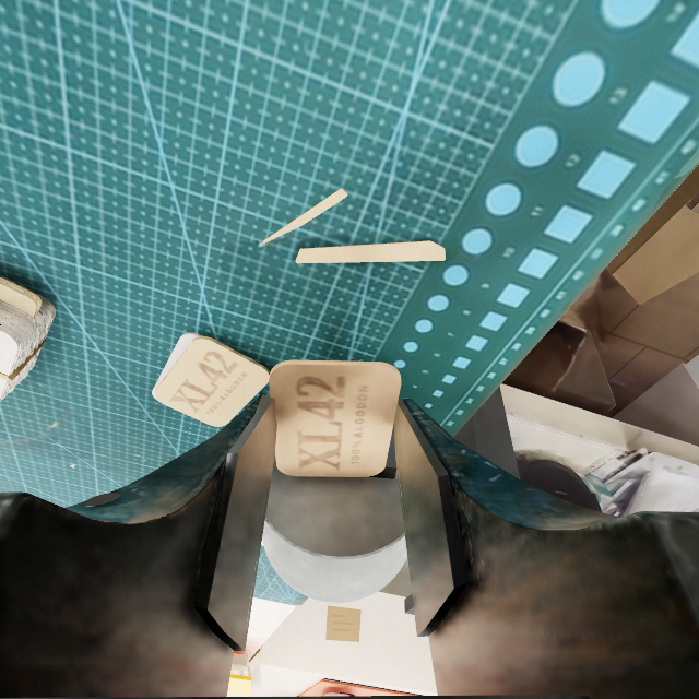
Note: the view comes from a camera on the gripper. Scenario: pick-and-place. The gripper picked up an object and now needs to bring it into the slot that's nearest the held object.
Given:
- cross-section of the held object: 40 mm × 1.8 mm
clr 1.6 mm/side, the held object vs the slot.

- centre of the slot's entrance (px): x=341, y=468
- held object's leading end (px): x=330, y=474
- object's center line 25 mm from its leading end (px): x=332, y=434
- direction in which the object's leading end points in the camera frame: [-0.06, 0.74, 0.67]
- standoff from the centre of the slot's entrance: 1 mm
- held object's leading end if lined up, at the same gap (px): x=341, y=466
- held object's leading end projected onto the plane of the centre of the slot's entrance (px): x=330, y=476
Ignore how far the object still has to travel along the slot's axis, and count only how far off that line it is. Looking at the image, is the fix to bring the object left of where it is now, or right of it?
The fix is to bring it right.
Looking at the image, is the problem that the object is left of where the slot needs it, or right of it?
It's left of it.
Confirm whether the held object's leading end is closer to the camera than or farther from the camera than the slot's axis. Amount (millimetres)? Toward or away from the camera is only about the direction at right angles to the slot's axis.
4 mm closer
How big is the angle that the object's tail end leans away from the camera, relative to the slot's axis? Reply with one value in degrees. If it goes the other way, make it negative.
+2
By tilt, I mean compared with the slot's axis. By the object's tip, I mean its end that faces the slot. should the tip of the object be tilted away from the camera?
yes
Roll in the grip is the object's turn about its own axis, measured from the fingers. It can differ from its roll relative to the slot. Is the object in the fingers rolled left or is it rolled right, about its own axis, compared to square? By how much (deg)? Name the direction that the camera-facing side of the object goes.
1° right
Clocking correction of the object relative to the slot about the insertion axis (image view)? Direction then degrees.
CW 5 deg
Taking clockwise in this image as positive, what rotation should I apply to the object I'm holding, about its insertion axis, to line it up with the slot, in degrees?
+5°
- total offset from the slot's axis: 5 mm
